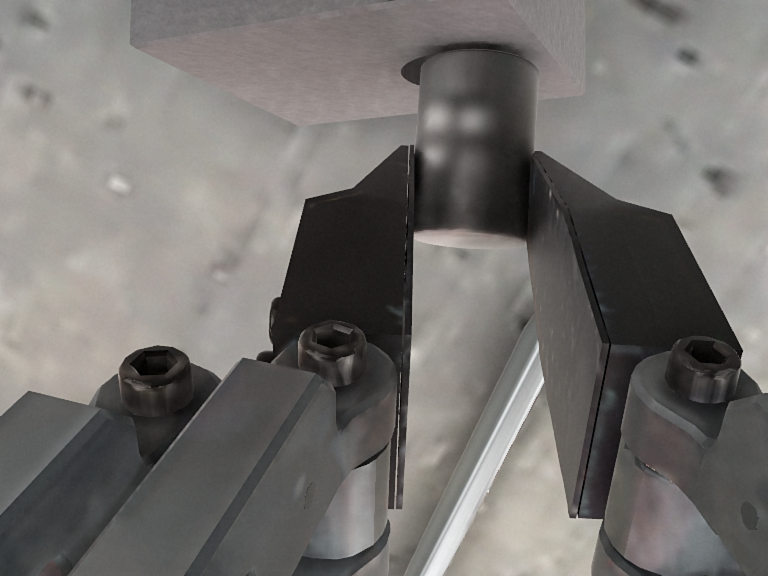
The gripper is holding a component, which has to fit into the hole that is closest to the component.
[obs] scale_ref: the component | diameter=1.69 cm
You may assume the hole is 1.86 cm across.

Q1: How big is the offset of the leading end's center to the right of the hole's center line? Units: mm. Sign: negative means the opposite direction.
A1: 2.5
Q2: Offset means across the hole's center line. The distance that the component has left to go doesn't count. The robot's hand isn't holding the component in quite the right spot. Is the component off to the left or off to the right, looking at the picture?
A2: It's off to the right.
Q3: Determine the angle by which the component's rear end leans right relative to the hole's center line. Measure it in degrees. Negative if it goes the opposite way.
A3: -4
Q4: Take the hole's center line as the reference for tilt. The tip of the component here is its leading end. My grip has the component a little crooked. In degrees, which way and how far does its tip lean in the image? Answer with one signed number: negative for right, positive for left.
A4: -4°
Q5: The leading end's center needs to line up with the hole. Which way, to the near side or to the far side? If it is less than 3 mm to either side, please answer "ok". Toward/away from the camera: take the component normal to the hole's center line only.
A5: Far side
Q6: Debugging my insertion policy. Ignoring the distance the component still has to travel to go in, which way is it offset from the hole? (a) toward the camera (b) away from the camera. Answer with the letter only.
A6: a
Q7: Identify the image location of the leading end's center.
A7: [480, 68]
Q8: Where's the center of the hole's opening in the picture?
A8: [462, 72]
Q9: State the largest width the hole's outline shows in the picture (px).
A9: 124 px
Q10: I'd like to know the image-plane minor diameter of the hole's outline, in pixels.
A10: 39 px
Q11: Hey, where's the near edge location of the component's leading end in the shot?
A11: [480, 47]
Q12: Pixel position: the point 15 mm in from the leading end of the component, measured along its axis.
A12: [472, 170]
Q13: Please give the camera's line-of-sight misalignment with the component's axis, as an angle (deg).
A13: 71°
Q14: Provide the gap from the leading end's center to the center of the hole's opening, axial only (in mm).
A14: 1.2 mm
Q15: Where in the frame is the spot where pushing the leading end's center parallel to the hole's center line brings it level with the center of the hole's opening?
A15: [480, 59]
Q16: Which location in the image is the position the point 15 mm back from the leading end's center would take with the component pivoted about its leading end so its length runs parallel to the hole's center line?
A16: [479, 170]
